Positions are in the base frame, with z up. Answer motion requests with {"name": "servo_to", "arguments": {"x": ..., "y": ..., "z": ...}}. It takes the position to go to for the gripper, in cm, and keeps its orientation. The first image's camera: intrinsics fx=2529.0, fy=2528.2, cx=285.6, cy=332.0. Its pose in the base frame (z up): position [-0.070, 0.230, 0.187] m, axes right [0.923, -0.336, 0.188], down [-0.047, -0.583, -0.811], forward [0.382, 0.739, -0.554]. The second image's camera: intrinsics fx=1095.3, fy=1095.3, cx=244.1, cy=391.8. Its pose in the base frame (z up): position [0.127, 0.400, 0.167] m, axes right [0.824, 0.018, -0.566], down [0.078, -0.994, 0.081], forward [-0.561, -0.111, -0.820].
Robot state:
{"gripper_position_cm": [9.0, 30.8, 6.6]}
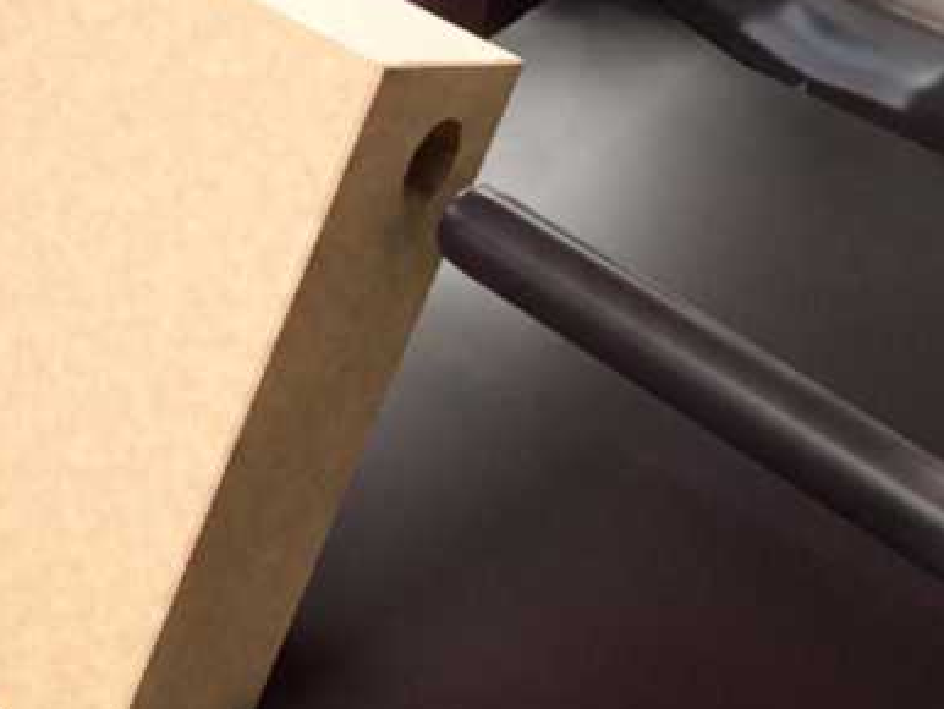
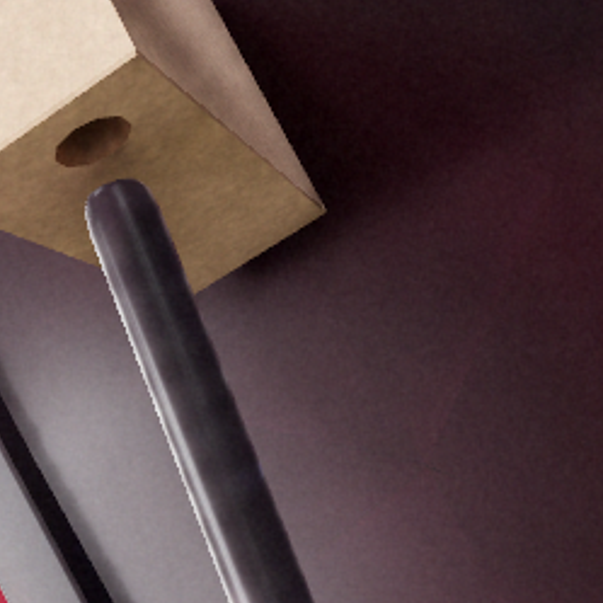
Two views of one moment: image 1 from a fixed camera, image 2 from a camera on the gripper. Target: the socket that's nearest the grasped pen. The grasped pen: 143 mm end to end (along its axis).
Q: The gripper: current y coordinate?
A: 30.8 cm
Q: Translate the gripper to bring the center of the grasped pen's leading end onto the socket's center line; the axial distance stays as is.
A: {"name": "servo_to", "arguments": {"x": 9.2, "y": 30.9, "z": 6.8}}
